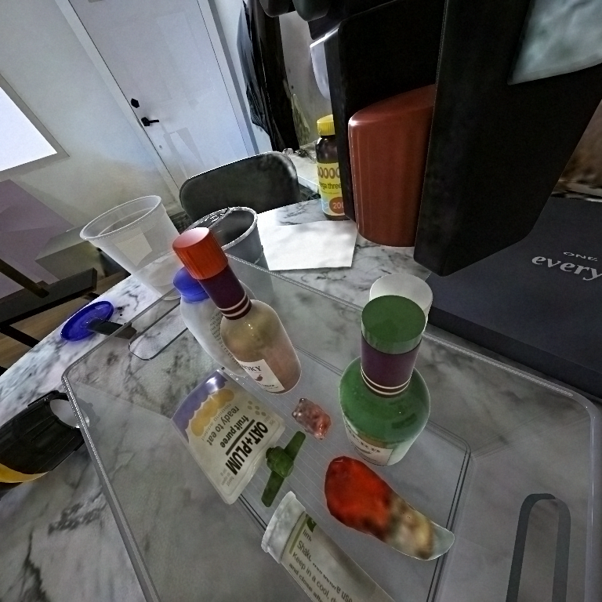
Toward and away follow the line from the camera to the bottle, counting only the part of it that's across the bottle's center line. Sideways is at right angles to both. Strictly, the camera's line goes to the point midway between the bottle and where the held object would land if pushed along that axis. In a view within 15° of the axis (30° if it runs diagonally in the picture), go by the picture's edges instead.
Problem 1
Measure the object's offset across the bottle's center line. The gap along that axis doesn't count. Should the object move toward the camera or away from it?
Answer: toward
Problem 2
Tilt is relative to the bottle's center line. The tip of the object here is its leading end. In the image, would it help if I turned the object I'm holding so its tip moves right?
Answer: No
